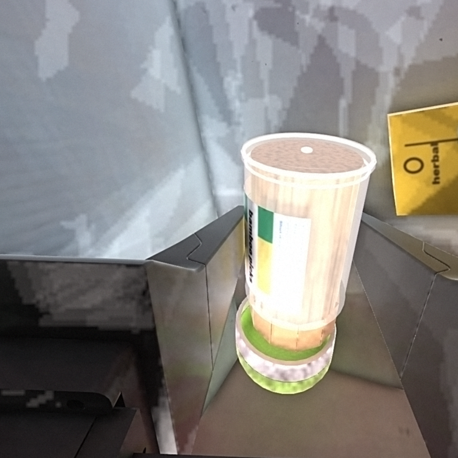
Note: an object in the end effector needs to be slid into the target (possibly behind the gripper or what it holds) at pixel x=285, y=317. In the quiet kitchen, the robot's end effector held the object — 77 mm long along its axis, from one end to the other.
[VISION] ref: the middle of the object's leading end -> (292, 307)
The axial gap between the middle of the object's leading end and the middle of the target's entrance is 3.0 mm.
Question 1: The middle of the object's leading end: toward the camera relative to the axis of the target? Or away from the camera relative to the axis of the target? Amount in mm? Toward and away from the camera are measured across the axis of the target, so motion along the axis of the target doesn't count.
2.9 mm away

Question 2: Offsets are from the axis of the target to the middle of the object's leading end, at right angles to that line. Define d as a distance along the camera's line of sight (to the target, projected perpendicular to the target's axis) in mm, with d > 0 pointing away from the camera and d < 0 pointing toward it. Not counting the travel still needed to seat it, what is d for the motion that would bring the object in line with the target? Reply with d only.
-2.9

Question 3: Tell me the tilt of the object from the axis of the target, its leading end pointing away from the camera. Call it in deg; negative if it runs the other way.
+7.5

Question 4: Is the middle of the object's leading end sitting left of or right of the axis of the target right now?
Right

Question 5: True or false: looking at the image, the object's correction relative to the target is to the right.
False

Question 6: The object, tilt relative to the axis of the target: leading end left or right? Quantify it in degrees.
0.2 degrees right
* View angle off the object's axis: 38.9 degrees
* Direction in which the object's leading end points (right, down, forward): [-0.03, 0.91, 0.41]
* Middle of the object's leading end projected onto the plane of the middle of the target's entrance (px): (291, 313)
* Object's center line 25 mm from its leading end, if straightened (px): (296, 261)
